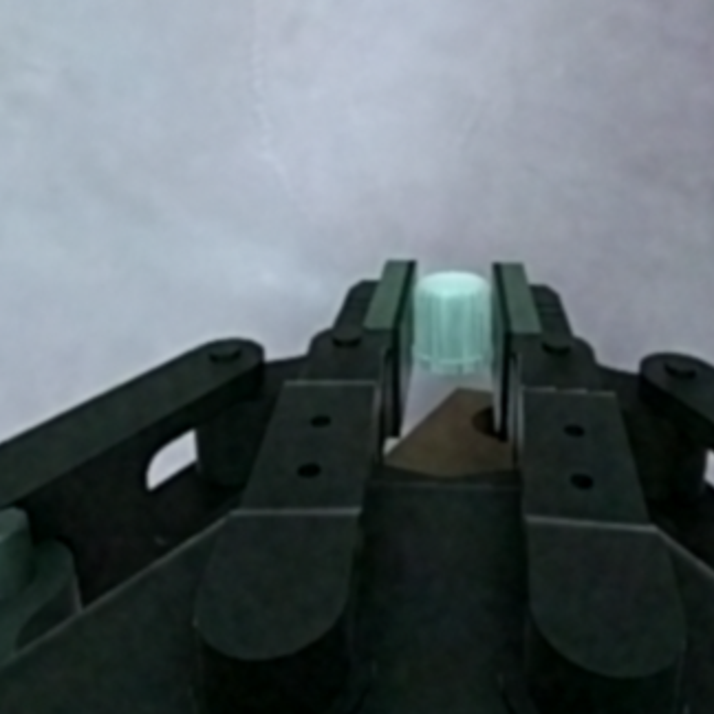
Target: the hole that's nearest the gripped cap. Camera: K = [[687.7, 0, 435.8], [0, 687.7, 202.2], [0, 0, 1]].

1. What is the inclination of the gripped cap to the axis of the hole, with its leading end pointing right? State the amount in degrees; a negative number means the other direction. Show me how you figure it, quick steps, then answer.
Leading end at [453, 357]
10 mm back along its center line: [452, 313]
If it were straight, that would be at [450, 312]
The difference has a component of 1.3 px right
At about 4.72 px/mm, that's 1.3 / 4.72 = 0.3 mm
Its rear end leans asin(0.3 / 10) = 2° that way, so its leading end points left
So: -2
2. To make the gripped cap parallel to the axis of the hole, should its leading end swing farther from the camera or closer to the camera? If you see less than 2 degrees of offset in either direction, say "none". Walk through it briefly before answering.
If it were straight, the gripped cap would be seen about 71° from end-on
It's seen about 67° from end-on
Its rear end leans 71 - 67 = 4° closer to the camera, so its leading end points farther from the camera
So: closer
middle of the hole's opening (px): [512, 420]
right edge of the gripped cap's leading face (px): [494, 357]
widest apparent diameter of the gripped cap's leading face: 82 px
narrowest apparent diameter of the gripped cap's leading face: 33 px
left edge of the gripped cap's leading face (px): [412, 357]
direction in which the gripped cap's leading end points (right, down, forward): [0.02, 0.98, 0.18]
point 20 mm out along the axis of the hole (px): [509, 332]
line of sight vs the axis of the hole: 66 degrees
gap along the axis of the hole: 15.8 mm
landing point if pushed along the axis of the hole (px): [456, 428]
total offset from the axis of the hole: 12.7 mm
